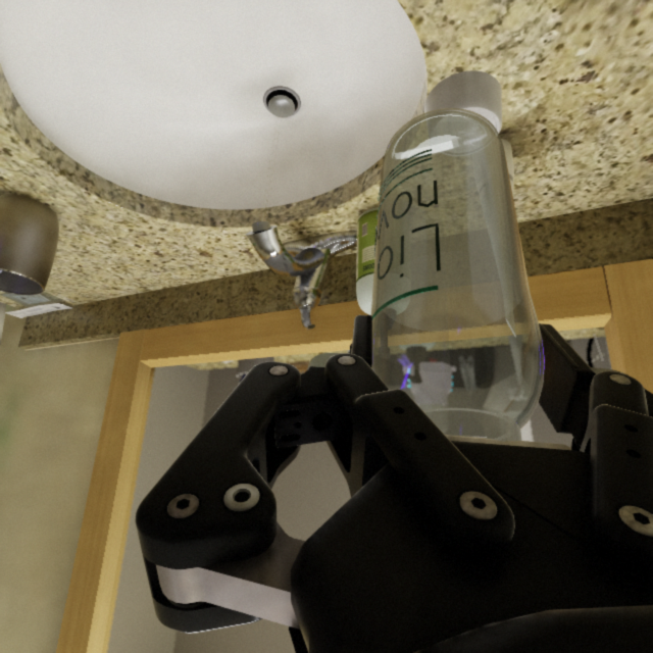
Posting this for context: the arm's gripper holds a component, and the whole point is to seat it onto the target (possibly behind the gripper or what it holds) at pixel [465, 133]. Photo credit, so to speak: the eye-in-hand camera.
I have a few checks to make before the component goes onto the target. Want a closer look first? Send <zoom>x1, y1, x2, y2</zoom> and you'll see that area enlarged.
<zoom>180, 60, 560, 440</zoom>
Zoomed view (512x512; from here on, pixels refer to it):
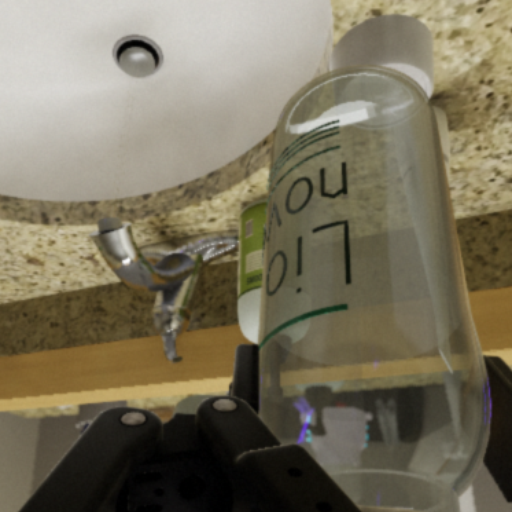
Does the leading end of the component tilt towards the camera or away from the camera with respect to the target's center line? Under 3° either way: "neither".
Away
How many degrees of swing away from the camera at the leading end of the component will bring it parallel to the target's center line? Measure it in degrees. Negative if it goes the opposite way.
-11.2
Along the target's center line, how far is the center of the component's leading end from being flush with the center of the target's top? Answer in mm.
12.8 mm
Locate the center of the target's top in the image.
(384, 99)
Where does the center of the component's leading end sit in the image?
(351, 133)
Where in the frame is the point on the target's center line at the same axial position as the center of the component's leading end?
(386, 128)
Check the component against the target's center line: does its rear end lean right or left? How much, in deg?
0.1° left
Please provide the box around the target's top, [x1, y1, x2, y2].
[336, 62, 433, 131]
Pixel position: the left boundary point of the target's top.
(336, 108)
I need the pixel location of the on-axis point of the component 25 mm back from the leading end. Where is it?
(354, 183)
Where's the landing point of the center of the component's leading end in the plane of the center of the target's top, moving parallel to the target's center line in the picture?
(349, 104)
